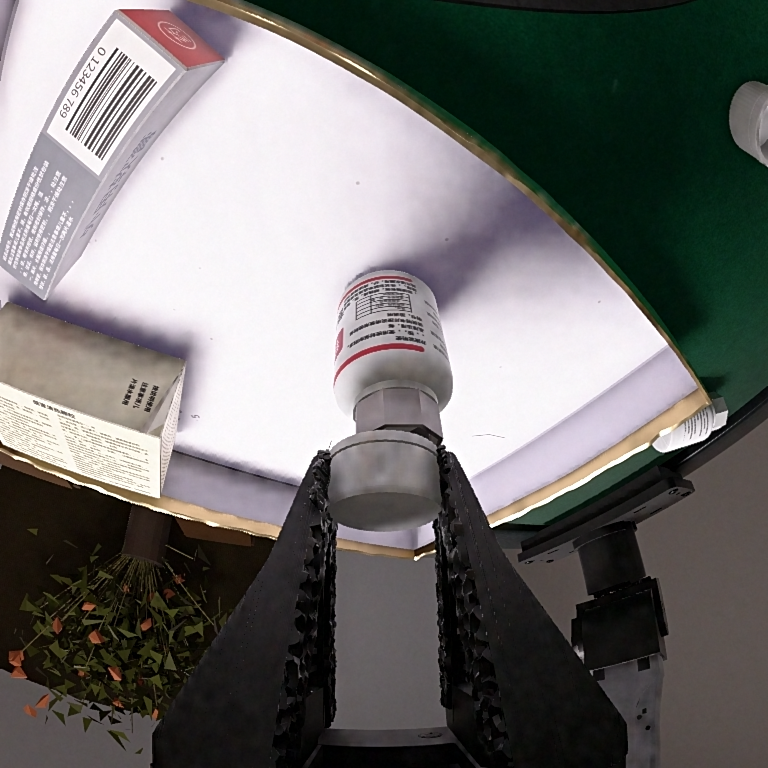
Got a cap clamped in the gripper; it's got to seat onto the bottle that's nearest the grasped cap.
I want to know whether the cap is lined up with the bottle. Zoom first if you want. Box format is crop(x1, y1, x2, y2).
crop(270, 340, 480, 550)
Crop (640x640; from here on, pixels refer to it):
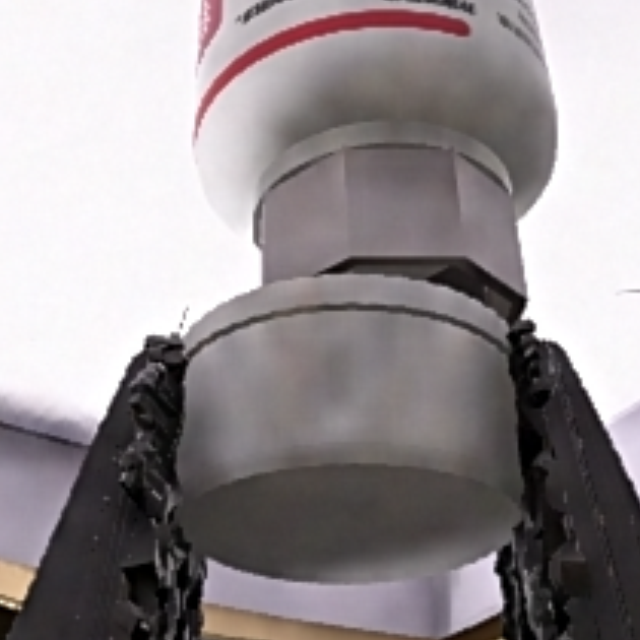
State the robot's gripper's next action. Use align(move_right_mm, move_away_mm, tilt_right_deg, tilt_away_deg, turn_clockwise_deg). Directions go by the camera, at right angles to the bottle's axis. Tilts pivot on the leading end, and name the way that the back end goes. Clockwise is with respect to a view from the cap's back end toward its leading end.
align(4.1, 0.1, 2, 0, 0)
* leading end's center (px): [347, 366]
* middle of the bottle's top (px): [392, 329]
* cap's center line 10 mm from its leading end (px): [349, 472]
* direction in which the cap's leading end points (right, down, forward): [-0.01, -0.76, 0.65]
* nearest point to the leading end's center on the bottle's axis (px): [394, 363]
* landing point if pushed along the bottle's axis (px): [345, 331]
